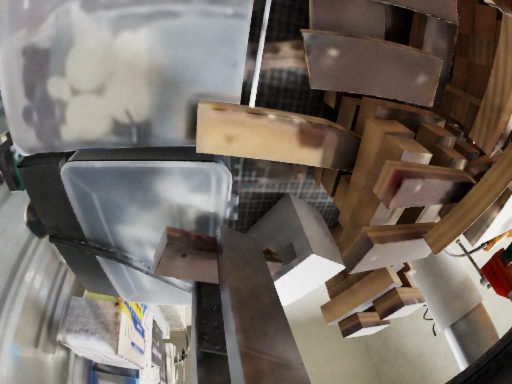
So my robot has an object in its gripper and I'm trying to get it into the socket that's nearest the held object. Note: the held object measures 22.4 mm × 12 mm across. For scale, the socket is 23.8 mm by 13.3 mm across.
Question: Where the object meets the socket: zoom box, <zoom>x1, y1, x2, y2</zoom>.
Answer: <zoom>120, 160, 330, 370</zoom>
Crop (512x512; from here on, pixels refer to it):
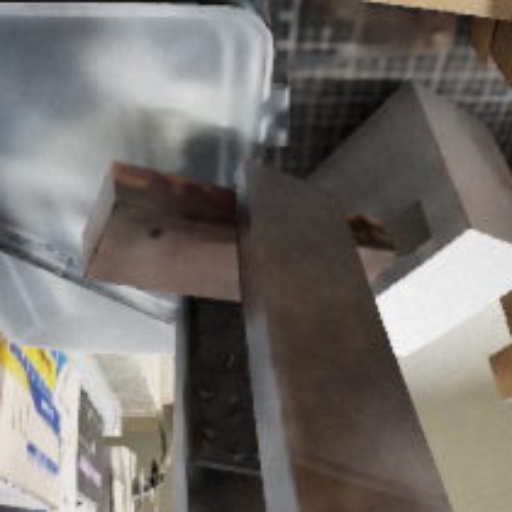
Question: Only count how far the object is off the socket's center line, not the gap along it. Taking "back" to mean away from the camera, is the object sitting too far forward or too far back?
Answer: too far forward
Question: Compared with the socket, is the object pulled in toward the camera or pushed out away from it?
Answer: Pulled in
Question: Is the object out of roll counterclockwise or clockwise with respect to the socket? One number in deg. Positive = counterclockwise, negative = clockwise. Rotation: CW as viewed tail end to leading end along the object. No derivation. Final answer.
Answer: +11
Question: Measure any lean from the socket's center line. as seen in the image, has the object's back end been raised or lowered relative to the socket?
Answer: it's been lowered.
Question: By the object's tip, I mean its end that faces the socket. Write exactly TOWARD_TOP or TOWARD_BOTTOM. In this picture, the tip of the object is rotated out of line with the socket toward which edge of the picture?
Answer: TOWARD_TOP
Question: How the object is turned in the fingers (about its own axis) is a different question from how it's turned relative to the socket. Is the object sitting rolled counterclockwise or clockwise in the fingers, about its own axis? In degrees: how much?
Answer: counterclockwise, 2°
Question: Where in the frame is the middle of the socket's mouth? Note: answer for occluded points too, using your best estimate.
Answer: [395, 241]
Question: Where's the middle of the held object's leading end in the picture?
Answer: [363, 265]
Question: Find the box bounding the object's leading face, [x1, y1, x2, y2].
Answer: [332, 217, 398, 311]
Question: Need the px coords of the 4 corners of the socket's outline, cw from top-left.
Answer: [362, 244], [418, 198], [432, 237], [371, 282]
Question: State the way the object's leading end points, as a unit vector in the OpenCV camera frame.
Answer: [0.79, 0.29, 0.54]
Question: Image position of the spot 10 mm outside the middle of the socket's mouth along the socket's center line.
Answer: [368, 232]
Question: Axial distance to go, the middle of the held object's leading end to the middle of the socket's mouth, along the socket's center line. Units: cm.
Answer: 1.4 cm
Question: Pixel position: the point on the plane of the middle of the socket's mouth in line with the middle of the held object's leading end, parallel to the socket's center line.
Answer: [401, 276]
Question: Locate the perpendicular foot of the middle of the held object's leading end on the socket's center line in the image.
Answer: [358, 228]
